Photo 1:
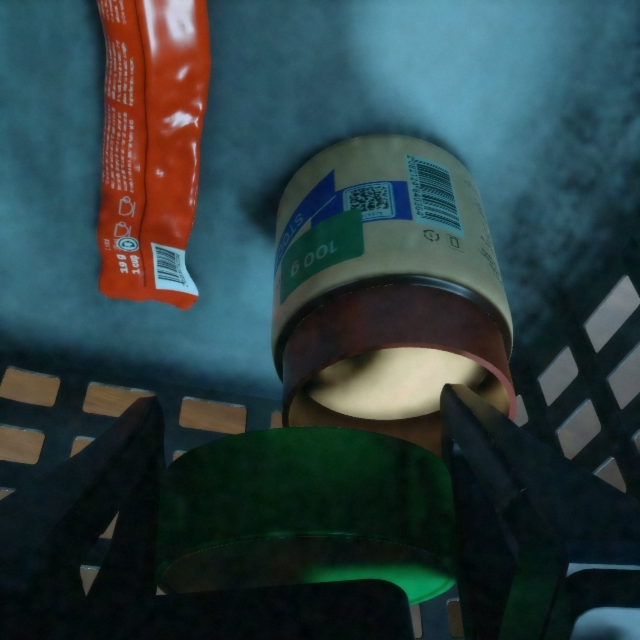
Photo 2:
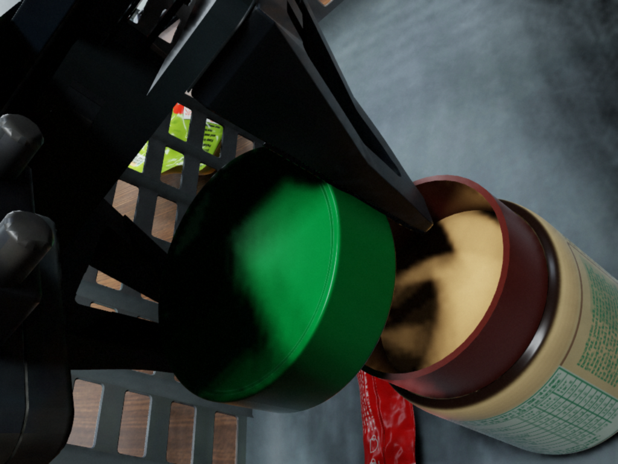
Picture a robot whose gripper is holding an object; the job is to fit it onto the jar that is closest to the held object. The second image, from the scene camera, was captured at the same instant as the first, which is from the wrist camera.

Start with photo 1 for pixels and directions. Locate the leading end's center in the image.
(306, 489)
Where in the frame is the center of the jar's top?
(398, 420)
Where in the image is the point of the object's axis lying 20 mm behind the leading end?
(307, 578)
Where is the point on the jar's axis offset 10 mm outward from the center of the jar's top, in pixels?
(401, 453)
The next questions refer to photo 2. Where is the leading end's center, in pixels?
(294, 286)
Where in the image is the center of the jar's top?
(410, 272)
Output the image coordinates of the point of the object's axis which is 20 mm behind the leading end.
(239, 267)
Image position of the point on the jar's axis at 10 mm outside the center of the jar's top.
(387, 258)
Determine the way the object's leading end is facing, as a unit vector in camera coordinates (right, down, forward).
[0.67, 0.30, 0.68]
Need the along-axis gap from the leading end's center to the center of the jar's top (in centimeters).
2.15 cm
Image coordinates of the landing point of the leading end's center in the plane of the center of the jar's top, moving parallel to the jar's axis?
(348, 312)
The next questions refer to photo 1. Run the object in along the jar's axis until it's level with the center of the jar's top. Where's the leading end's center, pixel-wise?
(307, 413)
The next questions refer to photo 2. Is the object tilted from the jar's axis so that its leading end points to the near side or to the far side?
far side
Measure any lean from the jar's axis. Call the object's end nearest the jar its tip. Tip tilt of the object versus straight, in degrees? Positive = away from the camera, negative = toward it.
+8°
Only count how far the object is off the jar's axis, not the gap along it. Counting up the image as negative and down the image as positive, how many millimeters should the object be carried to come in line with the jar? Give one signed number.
-18.2 mm
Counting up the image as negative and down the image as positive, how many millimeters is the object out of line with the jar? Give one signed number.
+18.2 mm
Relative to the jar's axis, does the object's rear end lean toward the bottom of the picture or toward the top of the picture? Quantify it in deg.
down, 4 degrees
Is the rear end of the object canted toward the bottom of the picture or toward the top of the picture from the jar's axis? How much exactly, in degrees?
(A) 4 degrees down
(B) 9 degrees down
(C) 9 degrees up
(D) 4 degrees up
A
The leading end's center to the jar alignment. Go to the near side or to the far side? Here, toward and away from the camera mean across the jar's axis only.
near side
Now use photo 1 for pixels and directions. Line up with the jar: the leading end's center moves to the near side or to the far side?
far side
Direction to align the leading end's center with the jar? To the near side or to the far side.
far side
